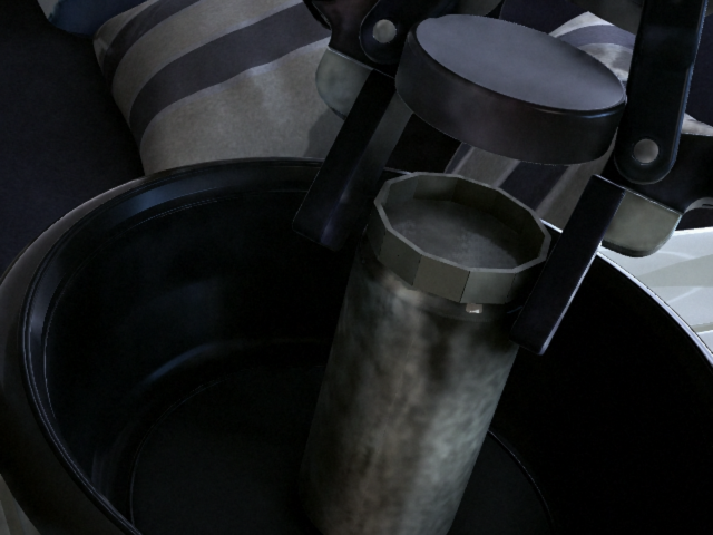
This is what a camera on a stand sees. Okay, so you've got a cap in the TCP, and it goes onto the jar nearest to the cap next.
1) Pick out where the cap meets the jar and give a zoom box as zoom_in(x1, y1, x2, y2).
zoom_in(310, 0, 670, 360)
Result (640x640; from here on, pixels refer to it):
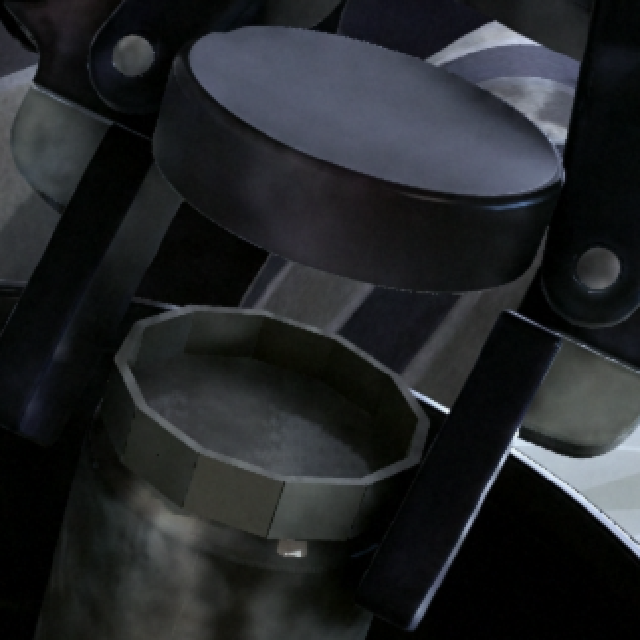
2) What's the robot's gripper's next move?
Swing the cap's top 2° to the near side, pivoting on its leading end. Shift the cap 2 mm to the near side. Then push it straight on.
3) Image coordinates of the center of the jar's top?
(273, 390)
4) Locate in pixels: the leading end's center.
(342, 195)
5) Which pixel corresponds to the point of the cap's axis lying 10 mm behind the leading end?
(370, 113)
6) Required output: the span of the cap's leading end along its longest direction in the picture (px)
399 px
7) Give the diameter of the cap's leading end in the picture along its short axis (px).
148 px
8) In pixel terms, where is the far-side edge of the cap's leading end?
(363, 130)
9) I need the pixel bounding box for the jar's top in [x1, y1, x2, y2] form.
[116, 305, 428, 485]
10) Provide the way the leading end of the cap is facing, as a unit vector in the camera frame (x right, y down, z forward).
[-0.24, 0.82, 0.52]
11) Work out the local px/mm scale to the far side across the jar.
4.1
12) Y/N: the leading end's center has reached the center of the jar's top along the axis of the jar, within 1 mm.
no
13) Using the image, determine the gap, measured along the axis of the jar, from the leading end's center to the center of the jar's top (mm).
26 mm
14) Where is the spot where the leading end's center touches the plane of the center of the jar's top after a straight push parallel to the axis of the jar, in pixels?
(280, 385)
